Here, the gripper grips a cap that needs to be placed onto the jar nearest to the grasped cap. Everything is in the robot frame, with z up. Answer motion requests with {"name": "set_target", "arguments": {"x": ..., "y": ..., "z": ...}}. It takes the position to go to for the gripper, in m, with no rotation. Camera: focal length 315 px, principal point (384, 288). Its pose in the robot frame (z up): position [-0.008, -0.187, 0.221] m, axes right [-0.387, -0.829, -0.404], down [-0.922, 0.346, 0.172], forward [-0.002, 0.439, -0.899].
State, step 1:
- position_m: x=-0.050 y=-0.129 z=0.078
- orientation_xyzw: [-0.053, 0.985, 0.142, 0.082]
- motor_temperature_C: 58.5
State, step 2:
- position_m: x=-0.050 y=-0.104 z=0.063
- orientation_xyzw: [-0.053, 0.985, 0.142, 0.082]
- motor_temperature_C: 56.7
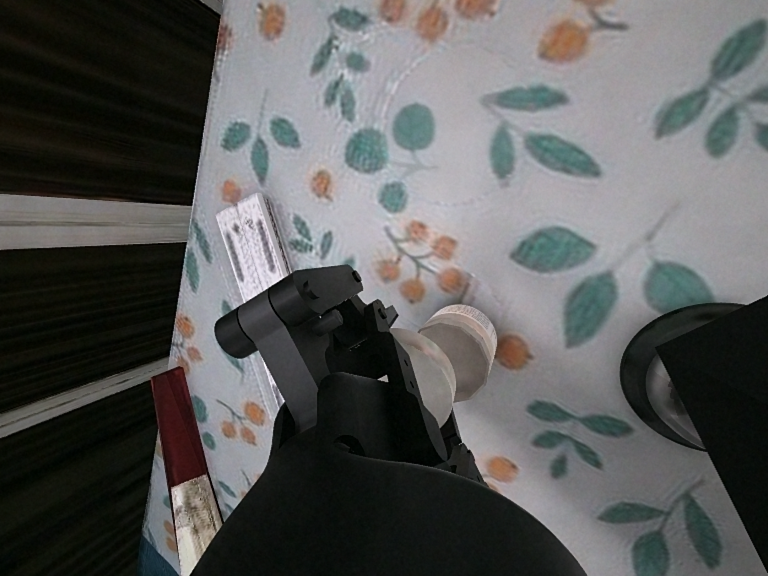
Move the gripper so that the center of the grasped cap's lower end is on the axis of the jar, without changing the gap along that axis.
{"name": "set_target", "arguments": {"x": -0.059, "y": -0.117, "z": 0.063}}
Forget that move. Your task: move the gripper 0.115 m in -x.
{"name": "set_target", "arguments": {"x": -0.165, "y": -0.104, "z": 0.063}}
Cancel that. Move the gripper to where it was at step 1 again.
{"name": "set_target", "arguments": {"x": -0.050, "y": -0.129, "z": 0.078}}
